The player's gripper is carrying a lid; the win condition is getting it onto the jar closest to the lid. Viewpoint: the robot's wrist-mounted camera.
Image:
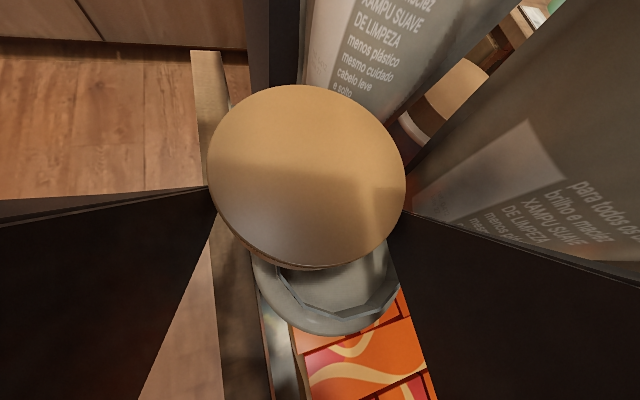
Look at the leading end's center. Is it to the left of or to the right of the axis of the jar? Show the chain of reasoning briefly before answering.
Leading end at [307, 183], jar at [344, 241]
Gap along the axis ≈ 10.7 mm
Pushed straight on, it lands at [304, 191]
Its miss has a component of 40.3 px to the left
Scale that way ≈ 1.96 px/mm
Offset = 40.3 / 1.96 = 20.6 mm
=> left
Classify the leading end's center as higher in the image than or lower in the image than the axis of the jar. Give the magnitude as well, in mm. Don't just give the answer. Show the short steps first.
Leading end at [307, 183], jar at [344, 241]
Gap along the axis ≈ 10.7 mm
Pushed straight on, it lands at [304, 191]
Its miss has a component of 47.8 px toward the top of the picture
Scale that way ≈ 1.95 px/mm
Offset = 47.8 / 1.95 = 24.5 mm
=> 24.5 mm higher
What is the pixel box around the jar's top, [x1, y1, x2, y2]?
[272, 177, 408, 321]
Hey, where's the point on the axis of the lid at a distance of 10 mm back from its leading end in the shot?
[311, 173]
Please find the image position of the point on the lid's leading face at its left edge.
[218, 174]
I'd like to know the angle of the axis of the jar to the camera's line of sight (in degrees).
21
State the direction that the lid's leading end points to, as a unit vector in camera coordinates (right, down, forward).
[-0.23, 0.32, 0.92]
